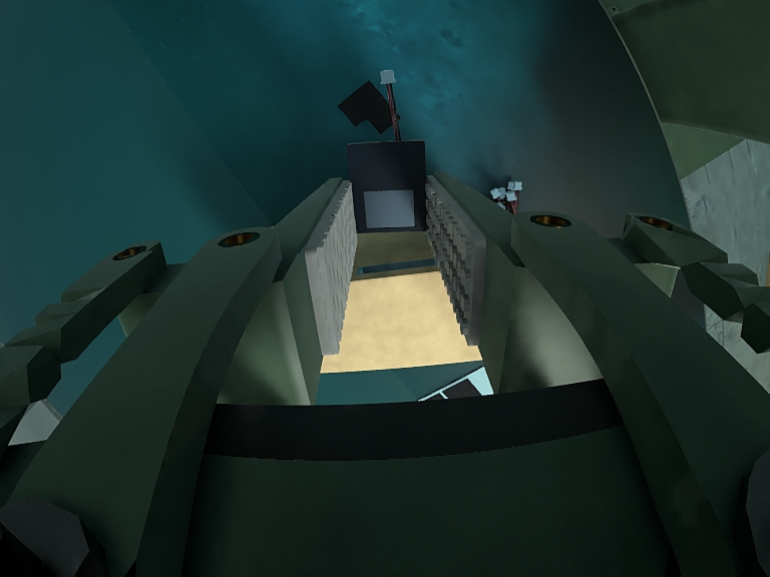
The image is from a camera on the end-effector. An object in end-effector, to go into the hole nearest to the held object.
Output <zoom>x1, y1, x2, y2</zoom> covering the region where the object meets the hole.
<zoom>240, 30, 590, 380</zoom>
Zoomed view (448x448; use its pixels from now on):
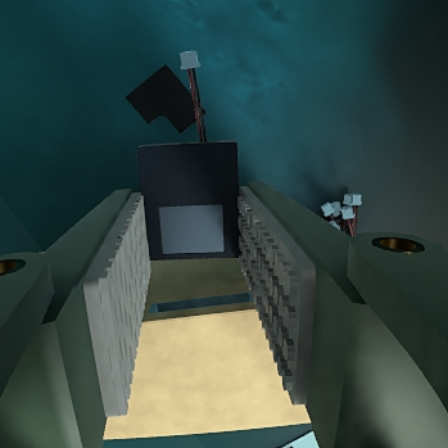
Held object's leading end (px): (194, 256)
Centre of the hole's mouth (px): (201, 302)
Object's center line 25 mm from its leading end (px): (188, 164)
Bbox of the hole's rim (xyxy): [153, 292, 249, 312]
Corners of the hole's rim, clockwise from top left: (156, 303), (249, 292), (249, 301), (153, 312)
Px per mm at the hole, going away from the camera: 1.4
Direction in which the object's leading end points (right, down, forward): [0.06, 0.87, 0.50]
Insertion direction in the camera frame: [0.16, 0.88, 0.44]
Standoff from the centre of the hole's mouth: 12 mm
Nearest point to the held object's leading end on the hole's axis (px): (194, 259)
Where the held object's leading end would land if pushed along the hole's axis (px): (201, 298)
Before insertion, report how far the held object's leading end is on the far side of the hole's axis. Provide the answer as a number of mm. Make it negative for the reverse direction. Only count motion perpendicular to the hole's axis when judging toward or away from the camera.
3
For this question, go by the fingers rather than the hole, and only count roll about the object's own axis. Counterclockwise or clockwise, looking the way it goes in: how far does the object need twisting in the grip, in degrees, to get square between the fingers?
counterclockwise, 5 degrees
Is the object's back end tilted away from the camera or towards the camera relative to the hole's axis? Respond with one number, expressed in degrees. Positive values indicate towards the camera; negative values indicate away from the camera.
4
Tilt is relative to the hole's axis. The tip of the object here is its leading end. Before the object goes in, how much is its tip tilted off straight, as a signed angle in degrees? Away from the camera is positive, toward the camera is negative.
+4°
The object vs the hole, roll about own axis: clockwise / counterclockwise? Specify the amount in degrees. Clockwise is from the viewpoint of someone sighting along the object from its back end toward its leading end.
0 degrees
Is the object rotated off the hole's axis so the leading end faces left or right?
Left
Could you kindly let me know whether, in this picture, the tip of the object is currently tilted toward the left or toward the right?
The tip is tilted toward the left.
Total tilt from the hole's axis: 7 degrees
